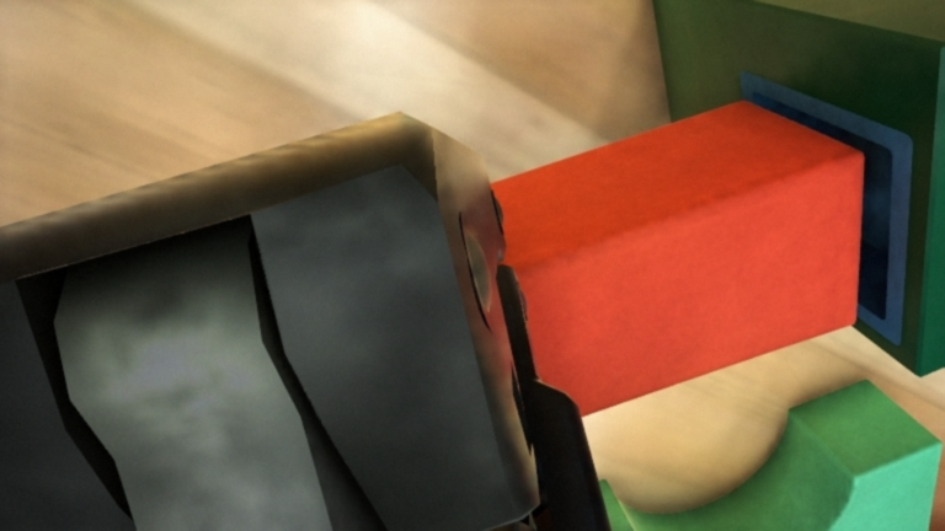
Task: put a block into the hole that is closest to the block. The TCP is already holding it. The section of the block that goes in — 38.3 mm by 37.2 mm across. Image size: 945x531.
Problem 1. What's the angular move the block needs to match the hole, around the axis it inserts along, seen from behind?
2 degrees clockwise

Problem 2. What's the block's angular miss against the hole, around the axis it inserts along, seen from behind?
2 degrees counterclockwise

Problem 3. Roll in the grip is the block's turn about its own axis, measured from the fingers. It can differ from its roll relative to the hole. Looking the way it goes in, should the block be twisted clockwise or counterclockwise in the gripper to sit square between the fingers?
It should be twisted clockwise in the gripper.

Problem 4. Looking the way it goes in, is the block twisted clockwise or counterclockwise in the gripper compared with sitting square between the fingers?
It's twisted counterclockwise in the gripper.

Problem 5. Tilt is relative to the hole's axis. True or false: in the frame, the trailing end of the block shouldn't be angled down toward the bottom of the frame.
False

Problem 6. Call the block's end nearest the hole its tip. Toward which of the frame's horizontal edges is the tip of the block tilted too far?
Toward the bottom edge
